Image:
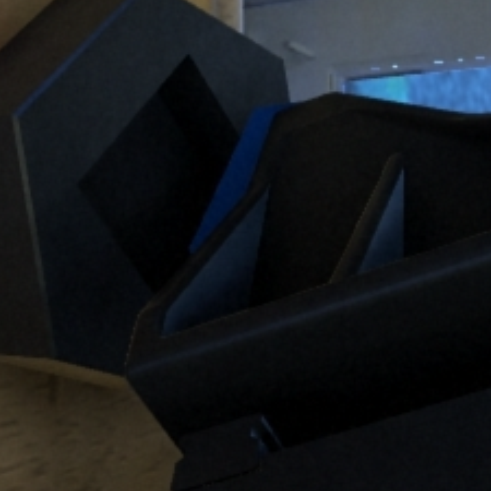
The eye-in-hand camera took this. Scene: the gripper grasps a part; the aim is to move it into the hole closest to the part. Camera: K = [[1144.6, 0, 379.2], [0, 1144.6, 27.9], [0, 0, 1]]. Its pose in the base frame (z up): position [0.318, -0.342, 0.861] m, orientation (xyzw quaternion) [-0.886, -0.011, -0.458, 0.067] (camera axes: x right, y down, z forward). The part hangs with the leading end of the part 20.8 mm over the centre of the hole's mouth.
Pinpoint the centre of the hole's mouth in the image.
(184, 189)
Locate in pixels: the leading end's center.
(265, 237)
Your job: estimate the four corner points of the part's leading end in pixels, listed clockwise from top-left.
(254, 107), (330, 227), (277, 371), (186, 249)
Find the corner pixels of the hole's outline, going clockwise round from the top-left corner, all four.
(188, 53), (275, 194), (180, 332), (75, 183)
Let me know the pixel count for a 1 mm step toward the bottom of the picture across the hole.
5.4
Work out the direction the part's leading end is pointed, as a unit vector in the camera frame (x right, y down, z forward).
[-0.88, 0.15, 0.44]
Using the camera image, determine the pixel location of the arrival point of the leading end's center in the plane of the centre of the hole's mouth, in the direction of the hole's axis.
(180, 237)
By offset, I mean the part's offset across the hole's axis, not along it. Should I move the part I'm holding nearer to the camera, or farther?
I should move it farther.
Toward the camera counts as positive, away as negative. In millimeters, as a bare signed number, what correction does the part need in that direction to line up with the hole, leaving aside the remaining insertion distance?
-1.1
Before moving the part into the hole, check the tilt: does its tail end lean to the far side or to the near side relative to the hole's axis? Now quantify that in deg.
Far side, 8.1°
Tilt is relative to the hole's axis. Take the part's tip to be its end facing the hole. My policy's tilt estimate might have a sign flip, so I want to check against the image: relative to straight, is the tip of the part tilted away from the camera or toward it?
The tip is tilted toward the camera.
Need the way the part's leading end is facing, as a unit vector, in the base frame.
[-0.14, -0.06, -0.99]
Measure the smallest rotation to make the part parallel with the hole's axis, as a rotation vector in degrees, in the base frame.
[3, -8, 0]
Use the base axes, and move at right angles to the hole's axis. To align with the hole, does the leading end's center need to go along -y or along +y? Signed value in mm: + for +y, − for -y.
8.8
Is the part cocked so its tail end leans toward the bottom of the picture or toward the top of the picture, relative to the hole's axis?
Up
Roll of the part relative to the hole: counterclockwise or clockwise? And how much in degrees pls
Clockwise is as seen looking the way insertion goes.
Counterclockwise, 5.5°
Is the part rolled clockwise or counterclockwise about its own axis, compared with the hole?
Counterclockwise
